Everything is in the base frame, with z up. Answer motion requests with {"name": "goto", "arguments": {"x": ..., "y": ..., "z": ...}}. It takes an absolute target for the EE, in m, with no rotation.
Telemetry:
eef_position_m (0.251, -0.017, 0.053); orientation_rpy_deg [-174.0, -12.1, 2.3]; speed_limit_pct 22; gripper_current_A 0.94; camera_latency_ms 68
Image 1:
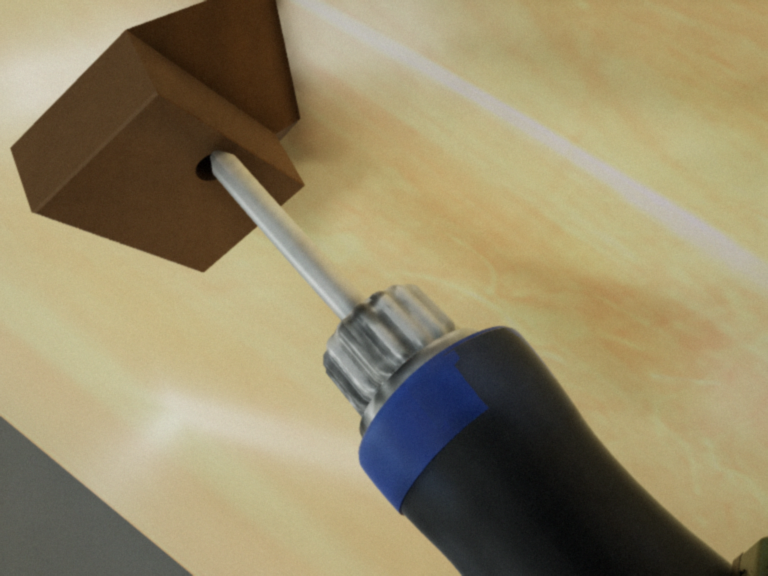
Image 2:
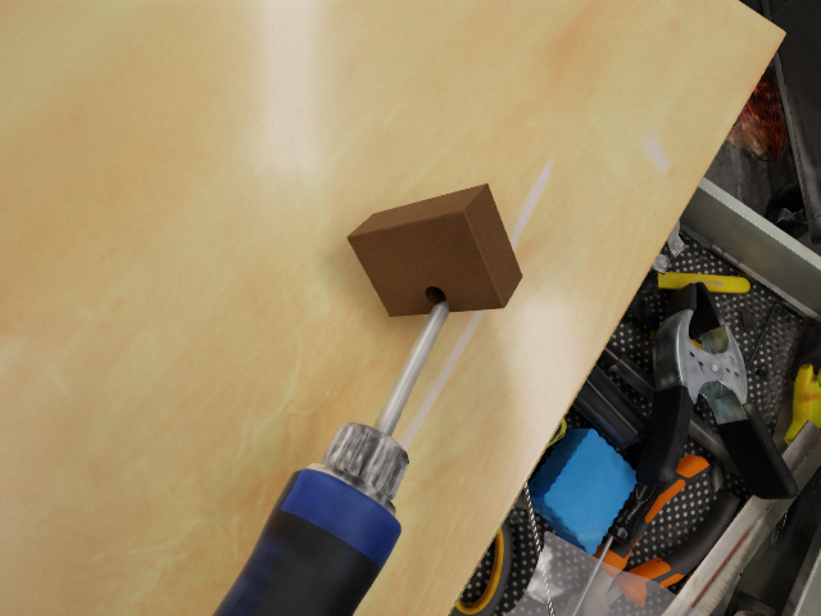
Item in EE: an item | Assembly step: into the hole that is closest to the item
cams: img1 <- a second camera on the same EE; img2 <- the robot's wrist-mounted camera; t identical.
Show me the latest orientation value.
[-174.0, -12.1, 2.3]

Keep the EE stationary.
{"name": "goto", "arguments": {"x": 0.251, "y": -0.017, "z": 0.053}}
